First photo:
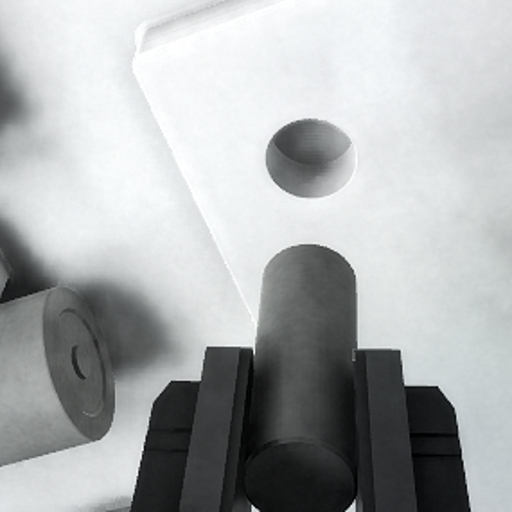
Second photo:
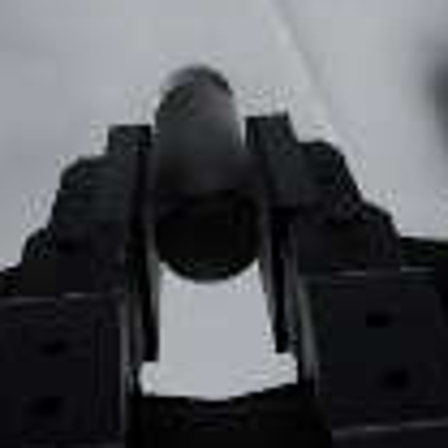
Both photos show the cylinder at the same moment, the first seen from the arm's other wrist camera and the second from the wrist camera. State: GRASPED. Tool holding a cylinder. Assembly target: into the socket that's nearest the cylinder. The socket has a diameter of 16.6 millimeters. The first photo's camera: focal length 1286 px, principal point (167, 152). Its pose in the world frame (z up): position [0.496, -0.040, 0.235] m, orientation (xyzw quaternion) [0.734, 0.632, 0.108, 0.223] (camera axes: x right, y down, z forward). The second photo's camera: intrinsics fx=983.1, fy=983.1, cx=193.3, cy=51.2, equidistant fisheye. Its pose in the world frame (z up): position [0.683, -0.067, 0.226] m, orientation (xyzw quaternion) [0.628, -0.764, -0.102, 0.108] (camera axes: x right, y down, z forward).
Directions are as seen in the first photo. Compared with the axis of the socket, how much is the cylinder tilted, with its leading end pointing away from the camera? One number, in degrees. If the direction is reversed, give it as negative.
-1
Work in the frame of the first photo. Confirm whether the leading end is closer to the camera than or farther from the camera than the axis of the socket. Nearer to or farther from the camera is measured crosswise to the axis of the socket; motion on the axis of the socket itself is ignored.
farther
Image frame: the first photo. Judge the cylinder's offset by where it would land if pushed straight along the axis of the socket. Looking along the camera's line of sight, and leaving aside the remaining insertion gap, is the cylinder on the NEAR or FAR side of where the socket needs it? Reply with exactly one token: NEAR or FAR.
FAR
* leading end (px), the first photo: (309, 282)
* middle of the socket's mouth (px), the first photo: (310, 159)
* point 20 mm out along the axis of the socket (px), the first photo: (307, 213)
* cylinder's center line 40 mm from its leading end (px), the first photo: (301, 439)
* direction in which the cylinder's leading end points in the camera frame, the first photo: [0.12, -0.47, 0.87]
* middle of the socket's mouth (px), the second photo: (195, 102)
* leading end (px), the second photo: (196, 120)
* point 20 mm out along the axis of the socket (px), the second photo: (198, 135)
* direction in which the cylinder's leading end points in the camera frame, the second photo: [-0.04, -0.28, 0.96]
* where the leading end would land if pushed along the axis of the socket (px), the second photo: (190, 71)
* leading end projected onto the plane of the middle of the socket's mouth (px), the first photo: (313, 193)
